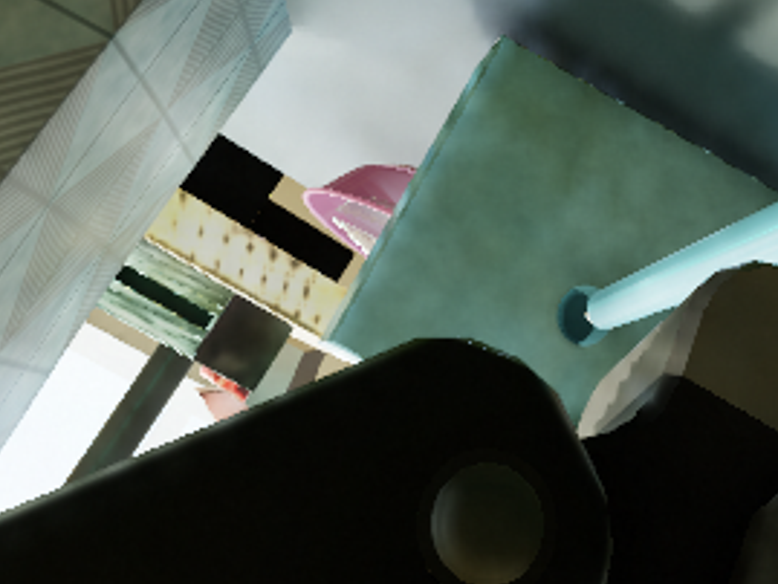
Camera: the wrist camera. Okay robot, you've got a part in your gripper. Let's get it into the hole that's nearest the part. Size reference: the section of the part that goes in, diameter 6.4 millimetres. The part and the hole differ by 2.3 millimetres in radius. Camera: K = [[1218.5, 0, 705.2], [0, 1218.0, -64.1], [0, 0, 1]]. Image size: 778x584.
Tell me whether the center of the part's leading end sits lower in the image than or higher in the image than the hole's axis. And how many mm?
0 mm
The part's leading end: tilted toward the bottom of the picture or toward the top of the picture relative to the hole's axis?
down
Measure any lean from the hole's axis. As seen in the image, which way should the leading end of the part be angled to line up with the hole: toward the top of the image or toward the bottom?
top
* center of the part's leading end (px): x=589, y=316
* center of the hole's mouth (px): x=585, y=315
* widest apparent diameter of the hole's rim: 61 px
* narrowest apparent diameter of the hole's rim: 56 px
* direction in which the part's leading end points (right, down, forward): [-0.30, 0.37, 0.88]
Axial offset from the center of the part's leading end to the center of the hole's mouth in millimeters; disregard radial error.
Hard to tell from nearly end-on: probably 0 to 6 mm. A look from the side would help.
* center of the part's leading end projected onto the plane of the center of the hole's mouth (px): x=587, y=316
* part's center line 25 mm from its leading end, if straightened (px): x=625, y=311
